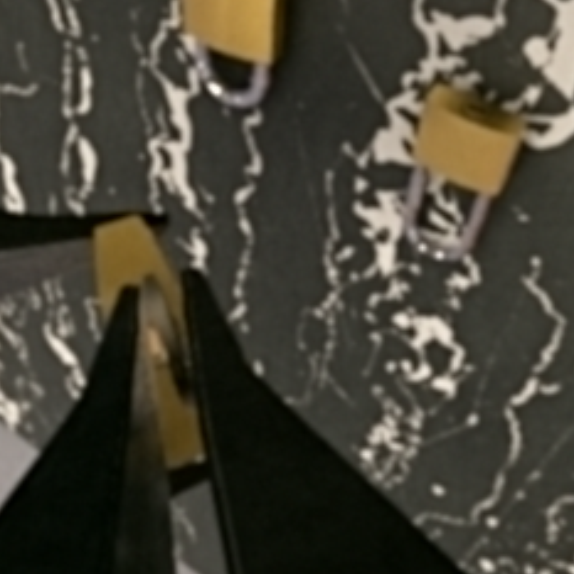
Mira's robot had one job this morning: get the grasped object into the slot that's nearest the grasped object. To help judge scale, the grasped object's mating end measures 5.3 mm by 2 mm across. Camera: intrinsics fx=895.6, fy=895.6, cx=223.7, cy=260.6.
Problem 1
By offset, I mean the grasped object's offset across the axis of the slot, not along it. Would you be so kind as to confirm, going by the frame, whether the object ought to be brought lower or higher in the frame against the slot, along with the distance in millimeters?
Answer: Higher, 4.5 mm
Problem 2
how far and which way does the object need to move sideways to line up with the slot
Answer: 7.5 mm left
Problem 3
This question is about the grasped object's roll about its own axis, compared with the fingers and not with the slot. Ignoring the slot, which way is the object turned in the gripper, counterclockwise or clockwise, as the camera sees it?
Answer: It's turned counterclockwise in the gripper.
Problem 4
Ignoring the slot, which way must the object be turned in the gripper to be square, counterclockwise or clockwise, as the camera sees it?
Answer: It must be turned clockwise in the gripper.
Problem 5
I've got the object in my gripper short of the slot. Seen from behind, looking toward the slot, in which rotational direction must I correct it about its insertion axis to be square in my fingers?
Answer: Clockwise
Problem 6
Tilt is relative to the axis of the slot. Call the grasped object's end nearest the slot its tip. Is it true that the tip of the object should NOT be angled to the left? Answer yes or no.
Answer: yes
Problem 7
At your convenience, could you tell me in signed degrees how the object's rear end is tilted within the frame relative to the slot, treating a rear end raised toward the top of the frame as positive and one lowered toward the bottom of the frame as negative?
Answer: -2°
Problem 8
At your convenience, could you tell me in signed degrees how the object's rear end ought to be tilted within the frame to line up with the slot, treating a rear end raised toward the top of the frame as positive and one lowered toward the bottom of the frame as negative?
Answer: +2°
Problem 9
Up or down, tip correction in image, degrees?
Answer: Down 2°
